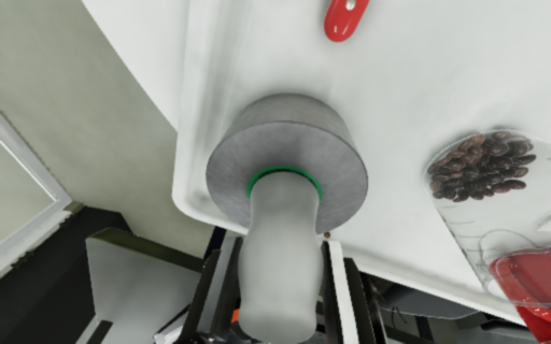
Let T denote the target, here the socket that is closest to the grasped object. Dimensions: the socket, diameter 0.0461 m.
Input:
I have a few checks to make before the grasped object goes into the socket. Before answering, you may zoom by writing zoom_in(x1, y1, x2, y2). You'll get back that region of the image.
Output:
zoom_in(170, 84, 430, 344)
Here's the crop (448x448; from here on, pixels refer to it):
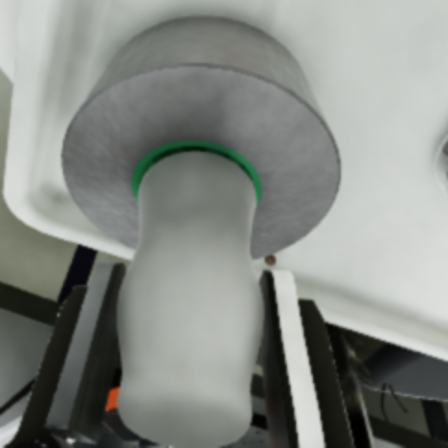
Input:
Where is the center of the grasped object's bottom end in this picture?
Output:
(196, 200)
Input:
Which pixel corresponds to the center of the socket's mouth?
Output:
(195, 192)
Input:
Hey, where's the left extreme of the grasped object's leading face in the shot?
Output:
(138, 195)
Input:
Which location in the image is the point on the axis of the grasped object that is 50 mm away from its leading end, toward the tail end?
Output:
(188, 330)
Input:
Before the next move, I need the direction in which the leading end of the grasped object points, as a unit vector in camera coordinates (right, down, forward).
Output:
[0.08, -0.53, 0.85]
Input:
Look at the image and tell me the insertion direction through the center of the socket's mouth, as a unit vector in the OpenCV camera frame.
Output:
[0.10, -0.63, 0.77]
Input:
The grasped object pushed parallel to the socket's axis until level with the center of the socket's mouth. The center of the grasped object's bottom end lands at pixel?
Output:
(197, 192)
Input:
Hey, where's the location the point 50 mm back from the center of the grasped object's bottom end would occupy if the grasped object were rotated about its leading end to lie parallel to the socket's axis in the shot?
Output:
(184, 342)
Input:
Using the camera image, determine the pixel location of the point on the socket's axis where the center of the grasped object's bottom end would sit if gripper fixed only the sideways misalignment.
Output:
(194, 199)
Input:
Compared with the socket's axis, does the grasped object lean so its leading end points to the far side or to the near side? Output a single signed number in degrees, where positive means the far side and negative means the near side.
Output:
7
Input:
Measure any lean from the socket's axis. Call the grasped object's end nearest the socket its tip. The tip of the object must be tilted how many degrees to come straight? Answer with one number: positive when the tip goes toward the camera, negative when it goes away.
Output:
+7°
